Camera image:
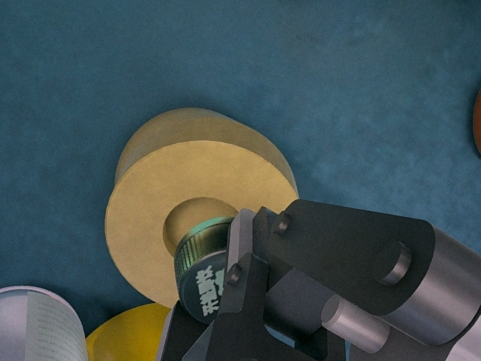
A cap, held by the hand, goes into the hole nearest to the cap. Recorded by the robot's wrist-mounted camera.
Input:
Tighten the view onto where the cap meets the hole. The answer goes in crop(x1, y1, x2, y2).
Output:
crop(80, 91, 350, 361)
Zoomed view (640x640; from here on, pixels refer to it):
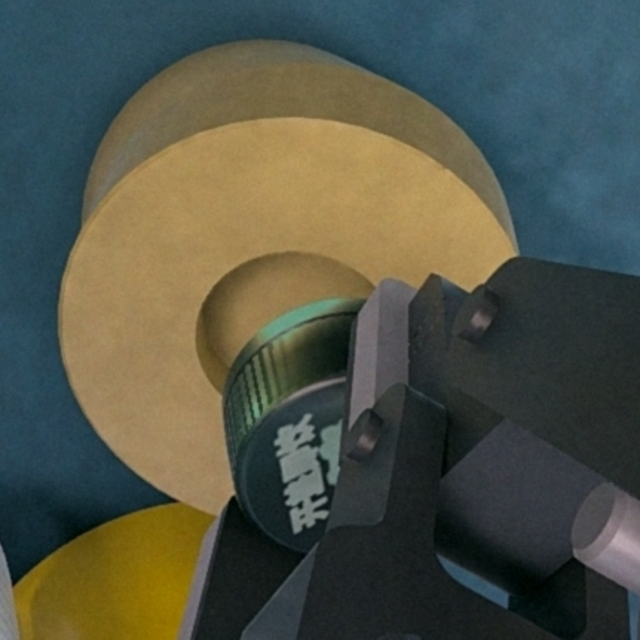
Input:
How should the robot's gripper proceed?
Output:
Swing the cap's rear end 12 deg to the left and 4 deg toward the viewer, pivoting on its leading end. Move the cap 6.4 mm to the left and 12.4 mm away from the viewer. Then guide it straight in.
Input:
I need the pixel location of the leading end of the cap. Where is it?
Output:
(335, 393)
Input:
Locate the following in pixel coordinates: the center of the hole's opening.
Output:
(295, 341)
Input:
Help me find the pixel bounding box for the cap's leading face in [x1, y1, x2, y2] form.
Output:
[221, 296, 445, 482]
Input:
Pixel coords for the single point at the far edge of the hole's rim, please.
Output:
(289, 425)
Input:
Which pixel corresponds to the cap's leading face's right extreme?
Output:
(445, 386)
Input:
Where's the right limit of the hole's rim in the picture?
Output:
(395, 348)
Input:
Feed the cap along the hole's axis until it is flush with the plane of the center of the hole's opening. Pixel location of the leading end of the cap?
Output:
(340, 275)
